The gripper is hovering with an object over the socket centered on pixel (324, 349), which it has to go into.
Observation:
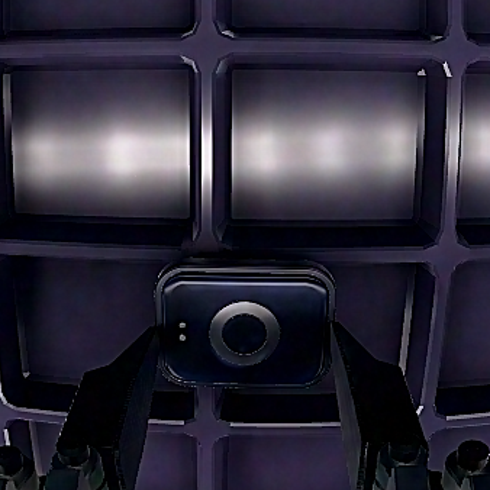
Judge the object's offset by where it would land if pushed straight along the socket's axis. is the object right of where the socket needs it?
no

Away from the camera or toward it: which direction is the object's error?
Toward the camera.
